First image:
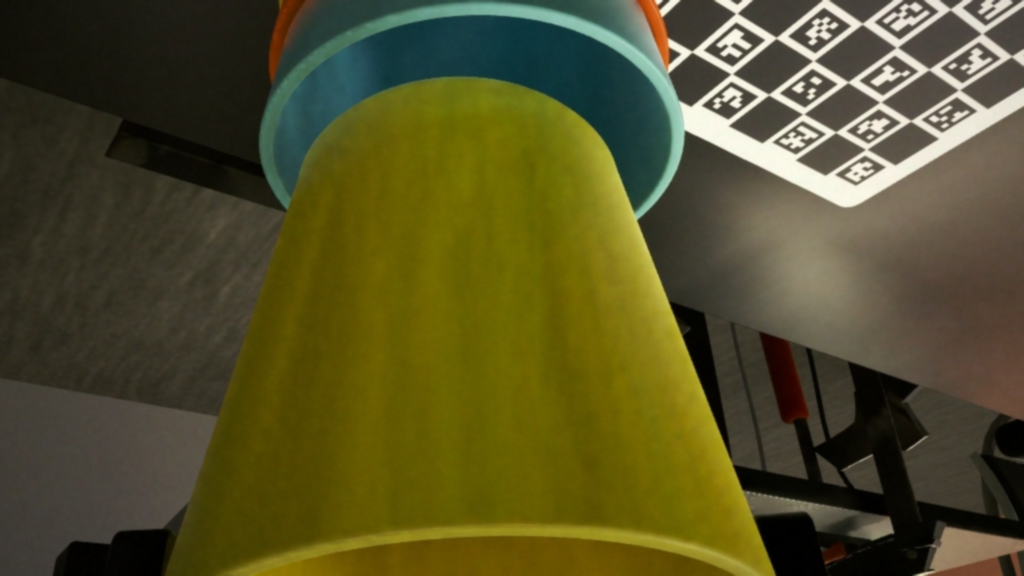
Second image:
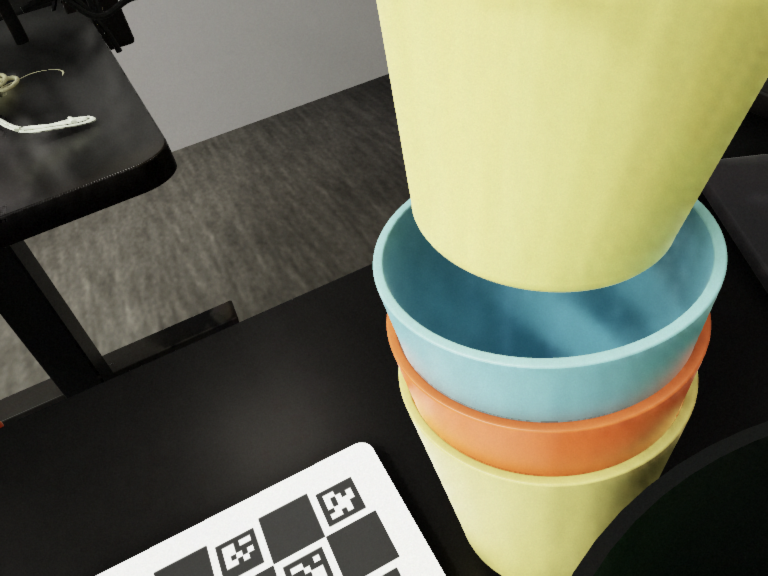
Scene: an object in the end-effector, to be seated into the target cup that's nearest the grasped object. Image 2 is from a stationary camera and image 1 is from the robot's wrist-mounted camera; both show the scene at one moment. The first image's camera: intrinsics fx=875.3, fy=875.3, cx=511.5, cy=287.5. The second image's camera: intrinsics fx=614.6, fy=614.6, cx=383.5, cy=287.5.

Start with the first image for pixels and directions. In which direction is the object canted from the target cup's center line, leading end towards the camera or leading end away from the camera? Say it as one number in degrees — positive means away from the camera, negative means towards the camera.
+8
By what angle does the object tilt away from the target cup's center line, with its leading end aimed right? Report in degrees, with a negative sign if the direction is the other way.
0
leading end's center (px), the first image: [460, 199]
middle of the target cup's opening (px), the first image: [475, 167]
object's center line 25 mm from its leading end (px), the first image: [463, 307]
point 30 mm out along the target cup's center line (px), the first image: [482, 307]
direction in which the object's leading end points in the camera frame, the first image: [-0.06, -0.78, 0.62]
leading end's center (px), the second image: [538, 207]
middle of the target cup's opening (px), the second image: [537, 239]
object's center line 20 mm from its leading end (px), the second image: [552, 129]
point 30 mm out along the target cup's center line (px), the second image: [536, 120]
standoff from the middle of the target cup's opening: 6.8 mm
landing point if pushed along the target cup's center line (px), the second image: [539, 231]
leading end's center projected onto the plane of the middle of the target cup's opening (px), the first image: [459, 170]
